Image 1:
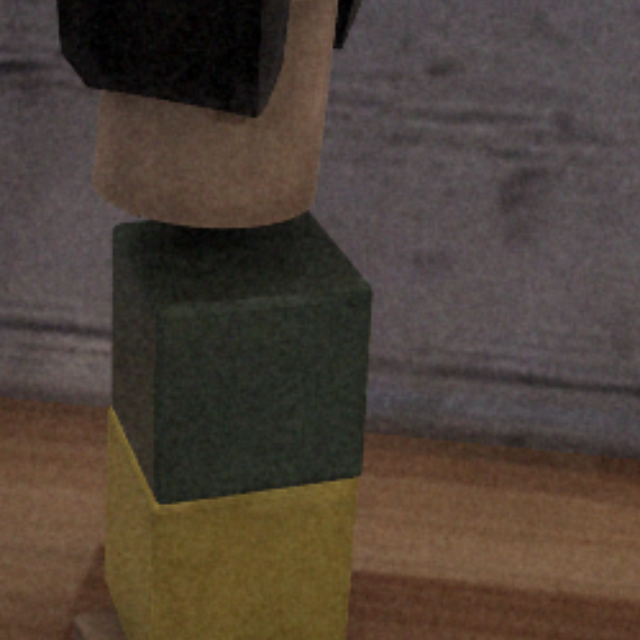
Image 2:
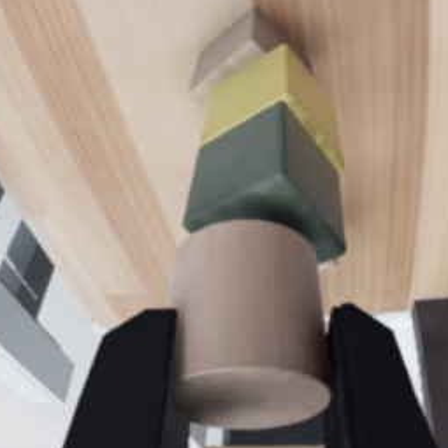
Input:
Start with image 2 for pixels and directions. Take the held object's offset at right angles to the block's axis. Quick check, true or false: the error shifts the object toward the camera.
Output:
True
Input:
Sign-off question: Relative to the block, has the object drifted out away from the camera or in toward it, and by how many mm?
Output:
In toward the camera, 3.5 mm
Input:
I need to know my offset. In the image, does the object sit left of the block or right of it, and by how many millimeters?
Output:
Left of it, 4.2 mm
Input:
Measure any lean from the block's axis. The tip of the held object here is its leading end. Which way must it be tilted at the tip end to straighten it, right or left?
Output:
right
